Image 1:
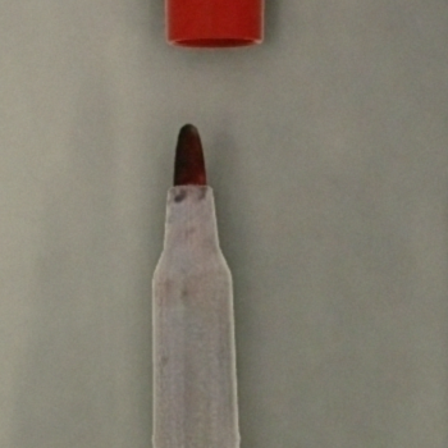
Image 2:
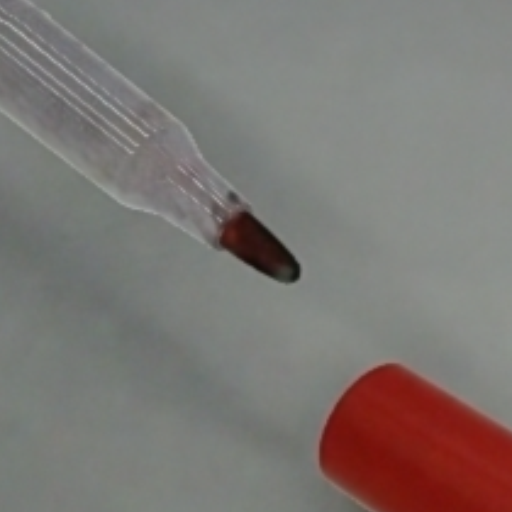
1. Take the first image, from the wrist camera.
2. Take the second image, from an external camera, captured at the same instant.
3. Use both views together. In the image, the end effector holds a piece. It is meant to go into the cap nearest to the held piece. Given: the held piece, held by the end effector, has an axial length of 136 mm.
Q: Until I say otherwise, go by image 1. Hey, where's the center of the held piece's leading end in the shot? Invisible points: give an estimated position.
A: (188, 124)
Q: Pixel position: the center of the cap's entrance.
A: (214, 43)
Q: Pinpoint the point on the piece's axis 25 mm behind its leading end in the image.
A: (194, 364)
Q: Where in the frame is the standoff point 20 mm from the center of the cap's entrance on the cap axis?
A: (215, 219)
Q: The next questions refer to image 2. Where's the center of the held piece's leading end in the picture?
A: (297, 278)
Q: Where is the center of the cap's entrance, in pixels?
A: (364, 422)
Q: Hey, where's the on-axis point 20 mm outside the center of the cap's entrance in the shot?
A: (190, 309)
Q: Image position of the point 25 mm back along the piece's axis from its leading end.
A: (75, 104)
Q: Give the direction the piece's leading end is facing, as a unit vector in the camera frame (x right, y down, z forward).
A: [0.70, 0.61, -0.37]
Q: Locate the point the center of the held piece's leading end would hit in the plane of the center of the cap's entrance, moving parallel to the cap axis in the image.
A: (382, 331)
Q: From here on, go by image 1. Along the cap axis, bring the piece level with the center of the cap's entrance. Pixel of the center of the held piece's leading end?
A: (187, 34)
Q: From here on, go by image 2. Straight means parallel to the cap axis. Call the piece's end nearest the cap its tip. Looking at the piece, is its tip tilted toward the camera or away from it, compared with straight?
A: away
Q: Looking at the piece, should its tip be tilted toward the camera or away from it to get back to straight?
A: toward
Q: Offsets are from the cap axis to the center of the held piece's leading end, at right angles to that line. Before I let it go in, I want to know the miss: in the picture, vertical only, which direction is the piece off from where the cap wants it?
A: Up
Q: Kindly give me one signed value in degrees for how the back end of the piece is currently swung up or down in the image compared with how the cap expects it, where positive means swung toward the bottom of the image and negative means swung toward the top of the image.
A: -6°
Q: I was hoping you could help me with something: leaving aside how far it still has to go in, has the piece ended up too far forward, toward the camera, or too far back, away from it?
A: forward
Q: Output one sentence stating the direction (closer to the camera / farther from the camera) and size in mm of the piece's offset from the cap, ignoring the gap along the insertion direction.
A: The piece is 5.1 mm closer to the camera.
